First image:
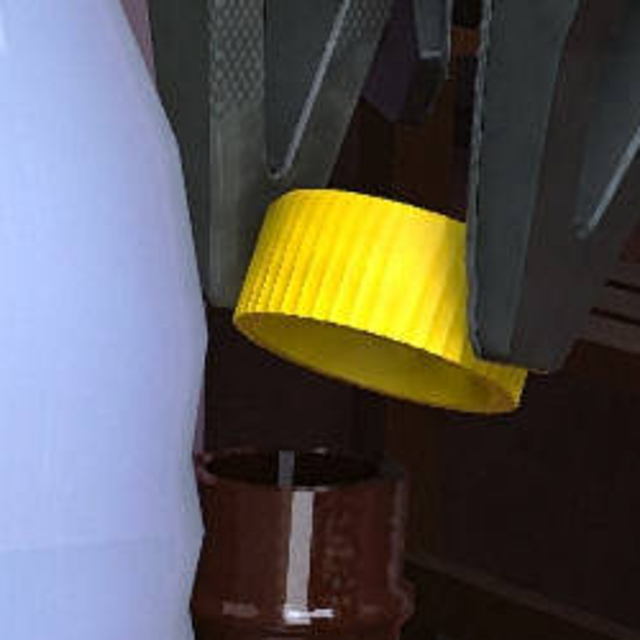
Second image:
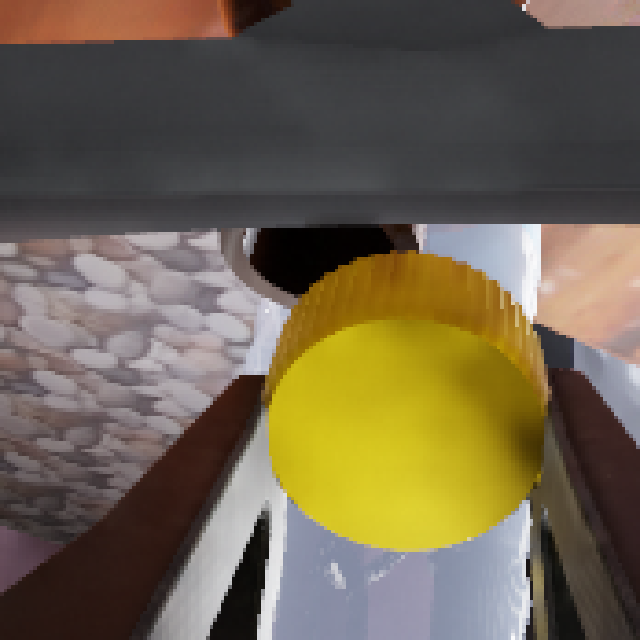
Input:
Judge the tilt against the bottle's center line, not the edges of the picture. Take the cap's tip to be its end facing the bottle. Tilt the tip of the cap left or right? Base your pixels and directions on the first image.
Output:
Right

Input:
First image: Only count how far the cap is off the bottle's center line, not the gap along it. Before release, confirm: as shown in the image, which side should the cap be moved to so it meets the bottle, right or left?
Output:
Left

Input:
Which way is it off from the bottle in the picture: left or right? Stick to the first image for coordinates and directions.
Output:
Right

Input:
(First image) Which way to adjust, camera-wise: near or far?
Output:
Far.

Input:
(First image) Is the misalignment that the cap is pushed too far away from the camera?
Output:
No

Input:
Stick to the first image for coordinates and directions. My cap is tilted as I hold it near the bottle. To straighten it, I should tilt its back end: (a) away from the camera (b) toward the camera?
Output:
b

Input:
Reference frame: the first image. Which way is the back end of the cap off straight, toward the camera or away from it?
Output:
Away from the camera, by 21°.
